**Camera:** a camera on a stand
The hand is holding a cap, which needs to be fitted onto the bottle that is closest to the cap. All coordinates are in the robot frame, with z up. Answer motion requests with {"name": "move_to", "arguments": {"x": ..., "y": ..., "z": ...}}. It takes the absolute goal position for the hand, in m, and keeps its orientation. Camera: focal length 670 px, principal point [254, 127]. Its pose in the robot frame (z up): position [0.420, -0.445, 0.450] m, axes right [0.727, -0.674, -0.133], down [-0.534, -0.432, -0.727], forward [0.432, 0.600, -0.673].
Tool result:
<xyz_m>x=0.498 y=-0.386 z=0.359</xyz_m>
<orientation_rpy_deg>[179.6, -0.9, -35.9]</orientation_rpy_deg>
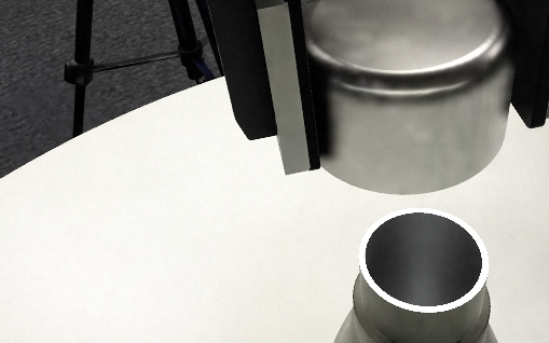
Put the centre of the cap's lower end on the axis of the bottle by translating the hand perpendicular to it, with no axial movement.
{"name": "move_to", "arguments": {"x": 0.506, "y": -0.387, "z": 0.359}}
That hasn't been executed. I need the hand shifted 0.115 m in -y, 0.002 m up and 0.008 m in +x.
{"name": "move_to", "arguments": {"x": 0.506, "y": -0.501, "z": 0.361}}
